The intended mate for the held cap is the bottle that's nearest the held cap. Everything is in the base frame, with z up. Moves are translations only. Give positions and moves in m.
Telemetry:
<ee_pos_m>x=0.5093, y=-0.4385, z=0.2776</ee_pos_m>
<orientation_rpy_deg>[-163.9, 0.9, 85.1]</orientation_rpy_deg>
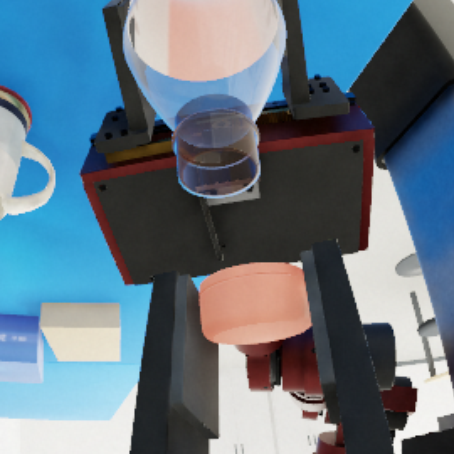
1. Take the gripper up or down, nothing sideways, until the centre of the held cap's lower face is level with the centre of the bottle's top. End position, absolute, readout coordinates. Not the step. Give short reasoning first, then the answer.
Now at x=0.5093, y=-0.4385, z=0.2776
Move by x=0.0000, y=0.0000, z=-0.0345
x: 0.5093 + 0.0000 = 0.5093
y: -0.4385 + 0.0000 = -0.4385
z: 0.2776 - 0.0345 = 0.2431
So: x=0.5093, y=-0.4385, z=0.2431
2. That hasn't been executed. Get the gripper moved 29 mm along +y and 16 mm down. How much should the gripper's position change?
x=0.0000, y=0.0290, z=-0.0160
